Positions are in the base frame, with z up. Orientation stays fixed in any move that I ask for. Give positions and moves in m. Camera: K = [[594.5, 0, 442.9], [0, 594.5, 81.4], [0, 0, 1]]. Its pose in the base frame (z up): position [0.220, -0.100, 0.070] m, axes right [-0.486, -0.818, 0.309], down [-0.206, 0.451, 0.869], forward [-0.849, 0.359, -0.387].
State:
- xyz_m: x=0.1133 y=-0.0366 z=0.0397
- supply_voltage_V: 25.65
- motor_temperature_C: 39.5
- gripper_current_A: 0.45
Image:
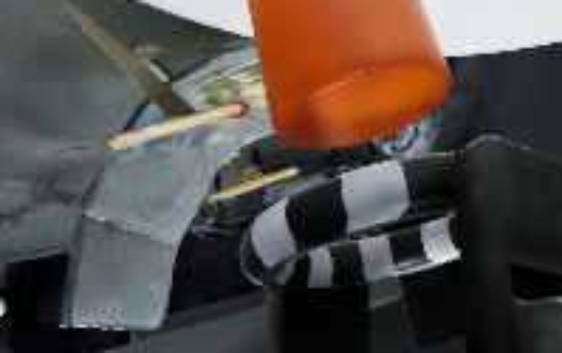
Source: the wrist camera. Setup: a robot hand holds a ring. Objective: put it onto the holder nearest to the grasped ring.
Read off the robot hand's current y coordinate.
-0.0366 m
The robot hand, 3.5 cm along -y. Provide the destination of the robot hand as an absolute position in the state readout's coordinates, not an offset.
x=0.1133 y=-0.0716 z=0.0397
